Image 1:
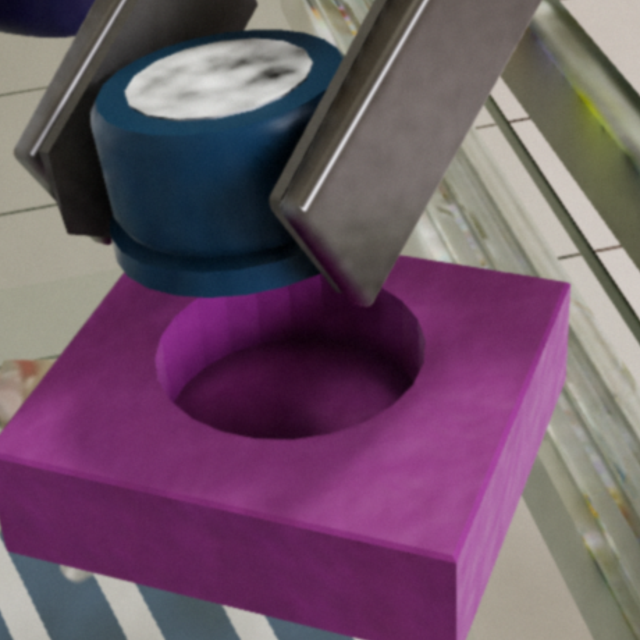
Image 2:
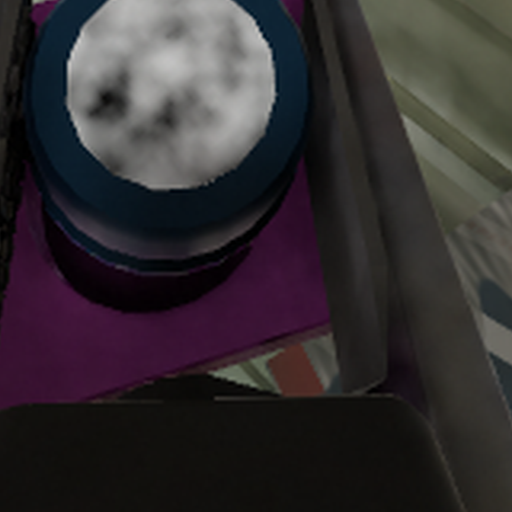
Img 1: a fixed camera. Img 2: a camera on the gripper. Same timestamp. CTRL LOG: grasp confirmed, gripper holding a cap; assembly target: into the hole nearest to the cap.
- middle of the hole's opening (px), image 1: [289, 349]
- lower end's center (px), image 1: [247, 226]
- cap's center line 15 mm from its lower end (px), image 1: [230, 138]
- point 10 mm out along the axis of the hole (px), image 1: [285, 300]
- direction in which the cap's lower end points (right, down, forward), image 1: [0.16, 0.83, 0.53]
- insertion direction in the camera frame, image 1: [0.07, 0.78, 0.62]
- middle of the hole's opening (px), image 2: [148, 171]
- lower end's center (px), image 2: [165, 126]
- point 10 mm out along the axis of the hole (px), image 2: [141, 156]
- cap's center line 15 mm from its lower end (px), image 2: [168, 99]
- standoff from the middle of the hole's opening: 23 mm
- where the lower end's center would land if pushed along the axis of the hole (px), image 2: [178, 163]
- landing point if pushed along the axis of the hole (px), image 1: [259, 342]
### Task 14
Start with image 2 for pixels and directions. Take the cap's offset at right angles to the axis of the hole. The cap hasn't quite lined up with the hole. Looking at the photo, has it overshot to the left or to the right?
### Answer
It has overshot to the right.
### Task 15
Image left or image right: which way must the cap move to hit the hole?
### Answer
Image left
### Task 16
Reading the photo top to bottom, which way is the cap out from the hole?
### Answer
Toward the top
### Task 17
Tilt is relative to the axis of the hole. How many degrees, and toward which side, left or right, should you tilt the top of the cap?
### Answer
8 degrees, left
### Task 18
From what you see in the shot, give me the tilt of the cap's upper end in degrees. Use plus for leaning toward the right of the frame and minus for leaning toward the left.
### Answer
8°
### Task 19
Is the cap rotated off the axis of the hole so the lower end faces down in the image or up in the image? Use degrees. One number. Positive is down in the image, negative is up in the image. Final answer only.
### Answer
-1
